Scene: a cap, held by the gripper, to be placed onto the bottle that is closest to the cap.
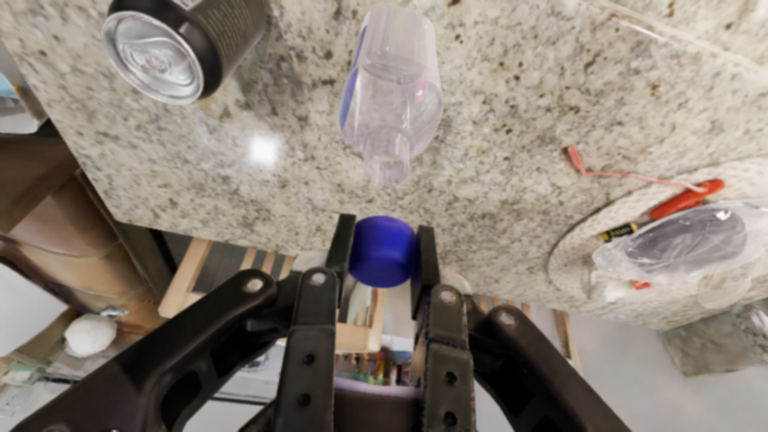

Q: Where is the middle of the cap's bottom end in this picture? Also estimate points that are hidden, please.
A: (383, 236)
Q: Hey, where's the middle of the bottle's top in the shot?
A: (385, 170)
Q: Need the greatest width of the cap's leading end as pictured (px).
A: 65
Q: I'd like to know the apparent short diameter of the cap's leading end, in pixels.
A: 39
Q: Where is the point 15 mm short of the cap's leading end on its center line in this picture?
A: (380, 264)
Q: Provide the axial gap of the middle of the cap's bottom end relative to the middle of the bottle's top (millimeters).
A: 43
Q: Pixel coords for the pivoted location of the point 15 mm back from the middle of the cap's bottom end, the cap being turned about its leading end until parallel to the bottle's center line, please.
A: (381, 264)
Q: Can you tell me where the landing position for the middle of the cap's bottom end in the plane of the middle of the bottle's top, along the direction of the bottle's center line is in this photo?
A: (387, 174)
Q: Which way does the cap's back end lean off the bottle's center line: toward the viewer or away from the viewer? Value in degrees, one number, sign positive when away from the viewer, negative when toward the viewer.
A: -1
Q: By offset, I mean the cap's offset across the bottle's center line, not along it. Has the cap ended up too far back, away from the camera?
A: Yes
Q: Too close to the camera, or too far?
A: Too far.
